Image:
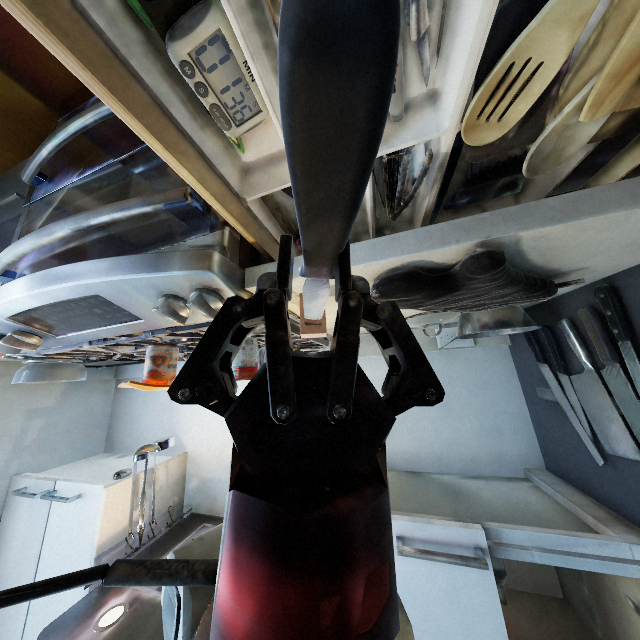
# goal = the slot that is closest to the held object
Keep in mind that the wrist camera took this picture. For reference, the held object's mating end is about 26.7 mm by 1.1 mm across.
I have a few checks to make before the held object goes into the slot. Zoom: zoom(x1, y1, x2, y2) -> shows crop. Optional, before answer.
zoom(270, 270, 370, 370)
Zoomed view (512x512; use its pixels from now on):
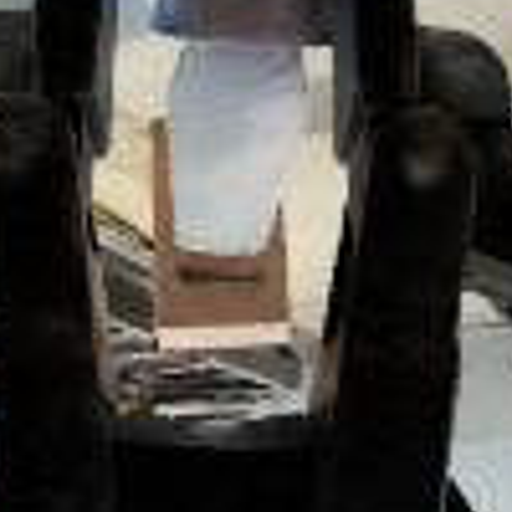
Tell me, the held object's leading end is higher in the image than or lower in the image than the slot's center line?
lower
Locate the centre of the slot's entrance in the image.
(219, 274)
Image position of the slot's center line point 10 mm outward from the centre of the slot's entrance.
(219, 267)
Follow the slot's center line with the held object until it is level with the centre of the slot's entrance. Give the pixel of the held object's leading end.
(220, 289)
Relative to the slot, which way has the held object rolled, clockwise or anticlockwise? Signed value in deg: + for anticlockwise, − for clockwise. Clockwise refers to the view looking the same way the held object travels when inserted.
-5
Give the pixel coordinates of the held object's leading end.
(221, 252)
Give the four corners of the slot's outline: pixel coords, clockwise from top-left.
(174, 267), (263, 263), (264, 281), (174, 285)
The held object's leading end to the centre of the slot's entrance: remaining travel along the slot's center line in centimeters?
Unclear when looking along the axis: probably 4.10 to 7.90 cm. A look from the side would help.
